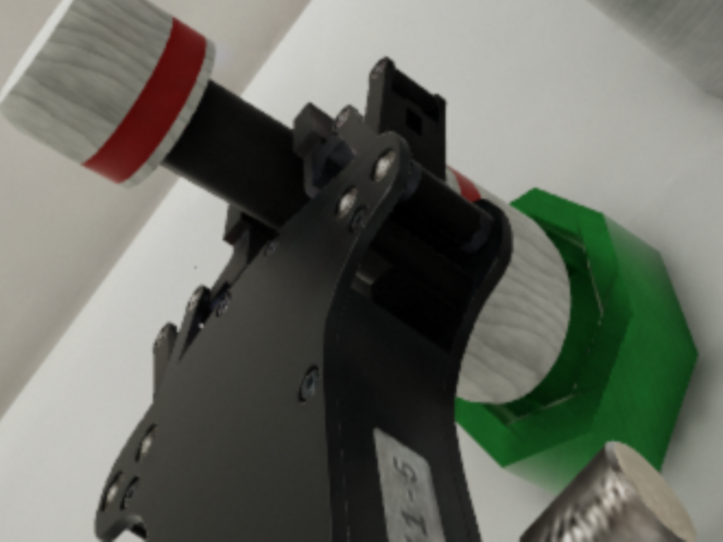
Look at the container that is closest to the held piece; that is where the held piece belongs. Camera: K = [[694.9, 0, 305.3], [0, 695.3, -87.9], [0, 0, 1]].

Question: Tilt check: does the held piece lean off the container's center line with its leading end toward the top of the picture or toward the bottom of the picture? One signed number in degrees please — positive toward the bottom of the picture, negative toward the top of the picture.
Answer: 0
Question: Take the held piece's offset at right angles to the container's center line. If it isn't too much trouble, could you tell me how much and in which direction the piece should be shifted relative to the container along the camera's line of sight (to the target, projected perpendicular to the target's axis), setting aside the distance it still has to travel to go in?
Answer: 11.6 mm away from the camera
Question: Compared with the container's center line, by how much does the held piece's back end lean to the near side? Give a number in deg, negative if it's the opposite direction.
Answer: +1
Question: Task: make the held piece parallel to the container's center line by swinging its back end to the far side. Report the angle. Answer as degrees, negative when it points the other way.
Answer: +1
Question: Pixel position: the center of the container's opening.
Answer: [519, 310]
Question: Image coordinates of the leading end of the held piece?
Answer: [503, 308]
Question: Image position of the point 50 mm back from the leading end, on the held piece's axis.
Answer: [376, 233]
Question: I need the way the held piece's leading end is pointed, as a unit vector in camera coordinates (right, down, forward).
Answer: [0.78, 0.57, 0.27]
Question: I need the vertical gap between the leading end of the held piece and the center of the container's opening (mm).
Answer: 16.6 mm
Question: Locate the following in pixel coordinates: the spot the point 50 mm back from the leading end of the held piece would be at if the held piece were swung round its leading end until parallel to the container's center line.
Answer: [375, 231]
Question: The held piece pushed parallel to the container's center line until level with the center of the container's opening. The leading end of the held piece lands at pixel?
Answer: [542, 331]
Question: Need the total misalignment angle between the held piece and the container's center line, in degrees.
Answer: 1 degree
